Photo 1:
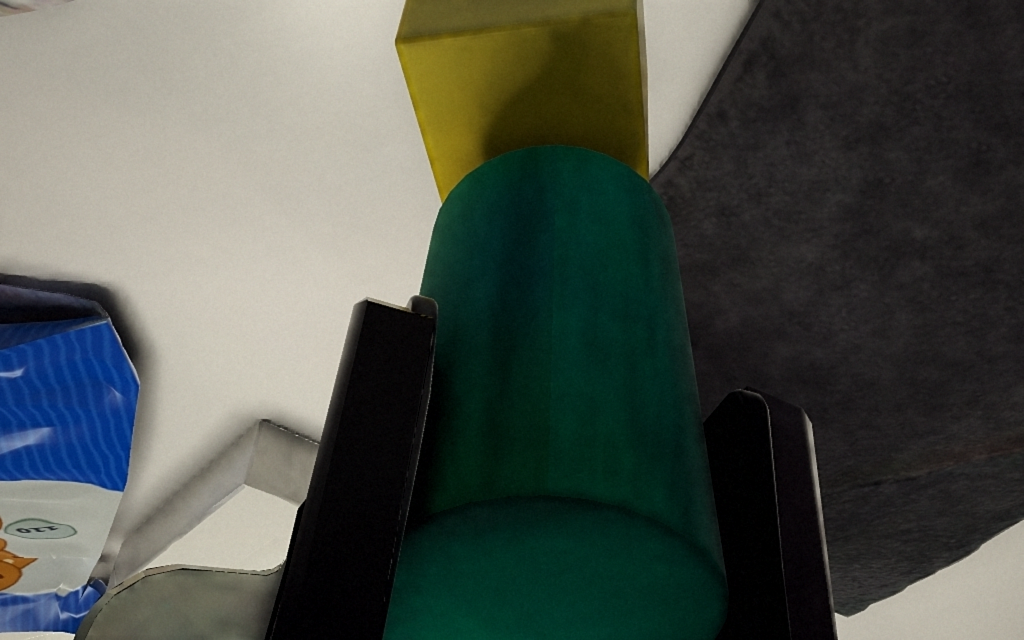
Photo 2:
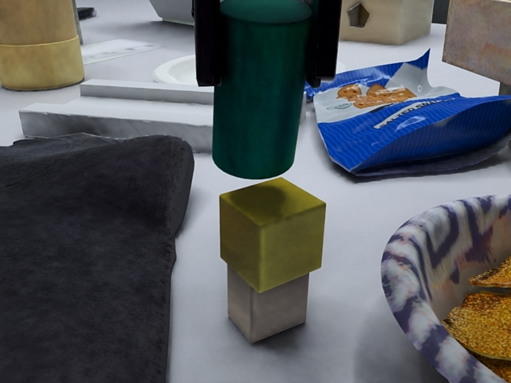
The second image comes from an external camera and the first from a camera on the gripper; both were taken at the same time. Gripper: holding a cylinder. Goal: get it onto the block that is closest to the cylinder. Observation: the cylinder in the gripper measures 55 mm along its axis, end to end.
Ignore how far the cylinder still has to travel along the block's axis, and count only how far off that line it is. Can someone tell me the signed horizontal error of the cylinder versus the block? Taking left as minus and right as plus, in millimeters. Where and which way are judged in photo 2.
-7 mm

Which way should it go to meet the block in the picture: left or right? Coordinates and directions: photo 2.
Right

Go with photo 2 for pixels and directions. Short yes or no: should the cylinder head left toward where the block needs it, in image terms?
No

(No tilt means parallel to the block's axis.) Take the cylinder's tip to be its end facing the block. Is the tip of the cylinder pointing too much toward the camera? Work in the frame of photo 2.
No

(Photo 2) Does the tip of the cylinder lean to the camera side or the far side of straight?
It leans to the far side, by 10.1°.

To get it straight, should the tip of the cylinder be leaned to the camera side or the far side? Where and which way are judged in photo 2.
Lean it 10.1° to the camera side.

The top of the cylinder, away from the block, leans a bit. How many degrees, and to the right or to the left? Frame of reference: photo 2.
4.2° to the right

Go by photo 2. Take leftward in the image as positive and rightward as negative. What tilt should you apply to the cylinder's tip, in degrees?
-4.2°

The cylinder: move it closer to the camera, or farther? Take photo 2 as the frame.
Closer

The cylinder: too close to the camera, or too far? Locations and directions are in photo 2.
Too far

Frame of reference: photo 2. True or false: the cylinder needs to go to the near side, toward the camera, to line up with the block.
True
